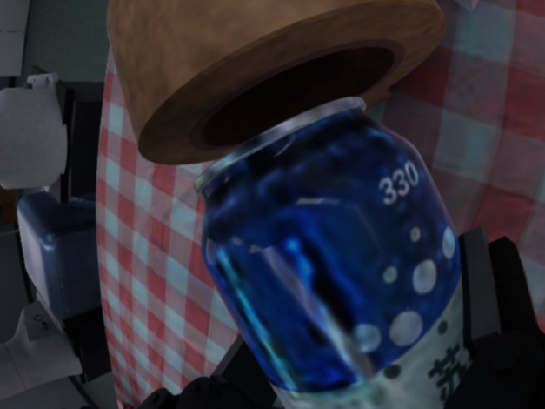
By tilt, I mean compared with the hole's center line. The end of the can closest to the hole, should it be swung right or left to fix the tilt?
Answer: It should be swung right.
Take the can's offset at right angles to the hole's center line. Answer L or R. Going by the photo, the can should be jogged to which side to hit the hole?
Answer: R
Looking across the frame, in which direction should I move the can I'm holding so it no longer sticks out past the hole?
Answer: To the right.
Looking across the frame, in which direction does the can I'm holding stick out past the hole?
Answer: To the left.
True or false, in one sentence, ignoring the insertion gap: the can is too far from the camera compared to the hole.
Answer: False, it is not too far from the camera.
